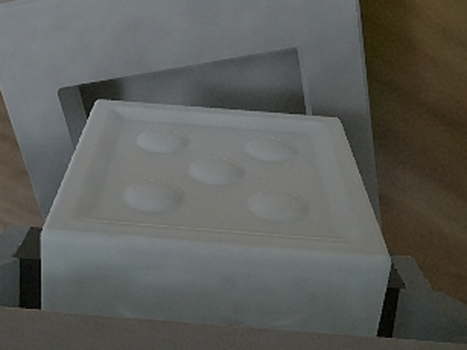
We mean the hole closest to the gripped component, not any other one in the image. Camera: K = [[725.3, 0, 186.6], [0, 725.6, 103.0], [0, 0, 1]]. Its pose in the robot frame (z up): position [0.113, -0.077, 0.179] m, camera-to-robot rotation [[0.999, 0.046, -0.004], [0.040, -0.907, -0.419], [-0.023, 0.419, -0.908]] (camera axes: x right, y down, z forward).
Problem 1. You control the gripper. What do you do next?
Turn the gripped component 14.7° counterclockwise, as seen from its rear end. Move the gripped component 0.19 cm left and 0.38 cm to the near side. Then guide it straight in.
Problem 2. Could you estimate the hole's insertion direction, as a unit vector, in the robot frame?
[0.00, 0.00, -1.00]
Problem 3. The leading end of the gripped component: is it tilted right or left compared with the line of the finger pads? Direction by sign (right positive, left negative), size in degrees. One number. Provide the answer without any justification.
0.1
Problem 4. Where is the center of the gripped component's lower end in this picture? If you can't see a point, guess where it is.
[208, 212]
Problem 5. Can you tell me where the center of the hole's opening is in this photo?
[200, 175]
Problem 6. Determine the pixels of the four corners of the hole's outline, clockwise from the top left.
[56, 88], [302, 45], [331, 253], [113, 284]
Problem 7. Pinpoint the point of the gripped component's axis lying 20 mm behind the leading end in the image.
[206, 263]
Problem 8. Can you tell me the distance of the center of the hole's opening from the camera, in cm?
17.7 cm
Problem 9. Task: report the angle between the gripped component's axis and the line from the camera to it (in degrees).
31.5
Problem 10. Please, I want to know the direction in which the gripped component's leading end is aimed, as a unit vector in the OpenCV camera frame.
[0.04, -0.39, 0.92]
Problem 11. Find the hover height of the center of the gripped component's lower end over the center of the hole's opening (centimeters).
1.05
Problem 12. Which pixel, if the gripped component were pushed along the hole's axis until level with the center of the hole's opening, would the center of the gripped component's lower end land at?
[208, 188]
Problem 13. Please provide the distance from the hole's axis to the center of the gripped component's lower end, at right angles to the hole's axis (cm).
0.43
